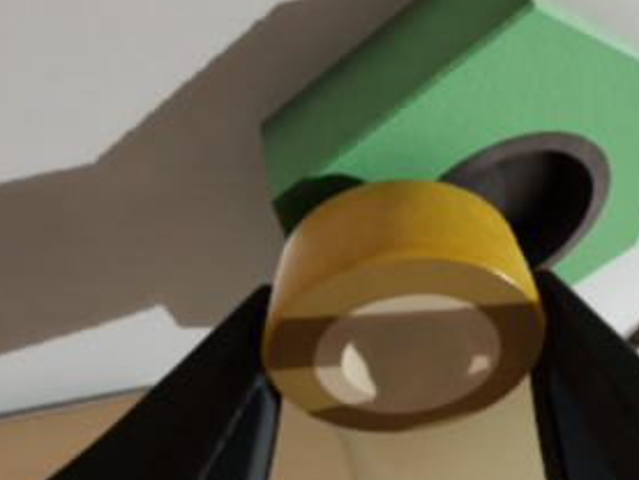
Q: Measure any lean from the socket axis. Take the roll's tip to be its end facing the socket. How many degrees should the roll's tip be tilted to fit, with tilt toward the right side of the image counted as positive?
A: -9°

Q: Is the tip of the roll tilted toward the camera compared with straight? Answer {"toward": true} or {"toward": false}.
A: {"toward": false}

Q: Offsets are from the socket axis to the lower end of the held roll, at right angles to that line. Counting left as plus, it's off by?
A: 22.6 mm

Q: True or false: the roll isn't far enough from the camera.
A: True

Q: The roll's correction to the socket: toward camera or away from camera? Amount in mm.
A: Away from camera, 16.5 mm.

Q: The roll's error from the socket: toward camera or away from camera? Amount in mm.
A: Toward camera, 16.5 mm.
